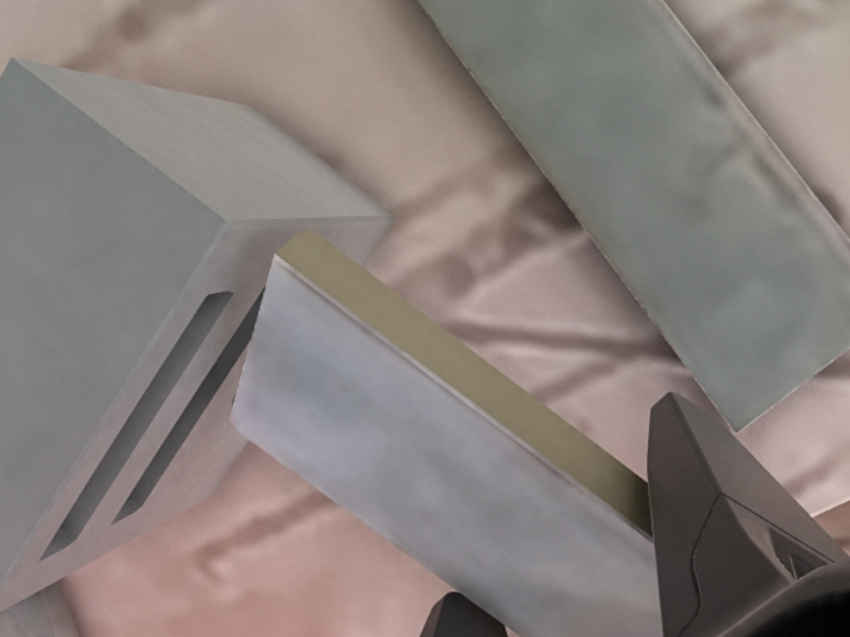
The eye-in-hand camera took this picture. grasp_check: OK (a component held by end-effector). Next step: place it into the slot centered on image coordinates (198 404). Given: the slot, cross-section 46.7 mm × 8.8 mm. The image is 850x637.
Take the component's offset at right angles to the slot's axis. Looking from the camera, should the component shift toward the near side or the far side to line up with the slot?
Far side

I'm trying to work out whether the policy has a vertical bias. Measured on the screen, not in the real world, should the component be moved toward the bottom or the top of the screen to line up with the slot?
Bottom

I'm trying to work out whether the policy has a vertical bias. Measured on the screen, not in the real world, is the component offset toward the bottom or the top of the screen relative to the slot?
Top
